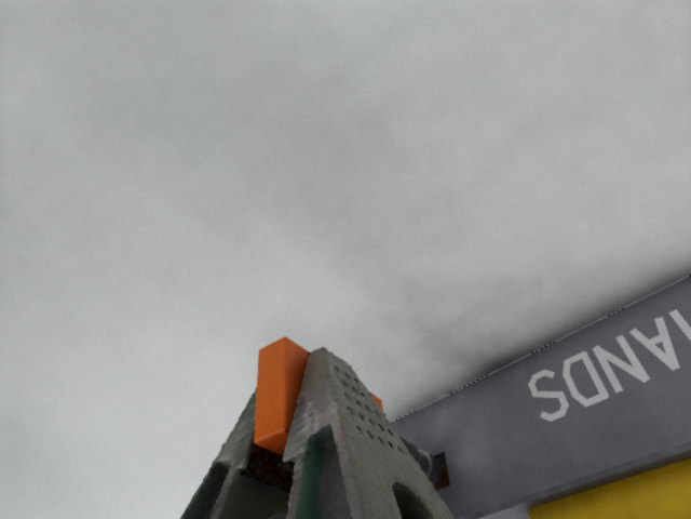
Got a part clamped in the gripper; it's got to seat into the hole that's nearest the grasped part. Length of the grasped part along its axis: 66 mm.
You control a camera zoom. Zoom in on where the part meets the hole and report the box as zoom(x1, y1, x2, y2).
zoom(400, 409, 510, 519)
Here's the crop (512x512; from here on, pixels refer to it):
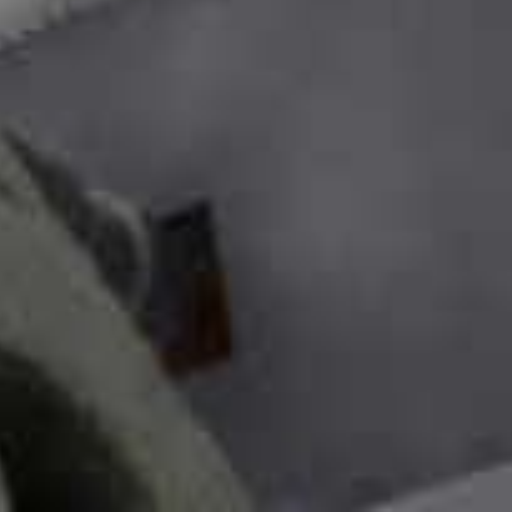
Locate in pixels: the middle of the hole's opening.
[159, 300]
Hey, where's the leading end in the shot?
[138, 290]
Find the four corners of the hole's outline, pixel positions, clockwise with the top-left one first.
[89, 249], [209, 198], [236, 356], [107, 405]
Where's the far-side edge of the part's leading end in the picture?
[84, 260]
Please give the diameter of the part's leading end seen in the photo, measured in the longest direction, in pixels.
144 px
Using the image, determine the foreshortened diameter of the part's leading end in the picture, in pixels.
121 px
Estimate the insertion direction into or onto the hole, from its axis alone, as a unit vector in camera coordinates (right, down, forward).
[0.70, 0.56, 0.44]
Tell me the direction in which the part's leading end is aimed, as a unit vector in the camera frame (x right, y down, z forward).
[0.57, 0.54, 0.62]
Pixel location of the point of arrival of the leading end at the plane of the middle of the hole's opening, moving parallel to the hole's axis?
[163, 304]
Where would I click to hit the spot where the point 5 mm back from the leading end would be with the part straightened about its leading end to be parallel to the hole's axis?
[85, 260]
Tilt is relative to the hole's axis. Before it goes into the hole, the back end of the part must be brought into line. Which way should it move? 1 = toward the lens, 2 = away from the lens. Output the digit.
2
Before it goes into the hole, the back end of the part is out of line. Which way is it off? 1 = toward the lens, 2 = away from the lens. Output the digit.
1
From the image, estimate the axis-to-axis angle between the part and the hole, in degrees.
13°
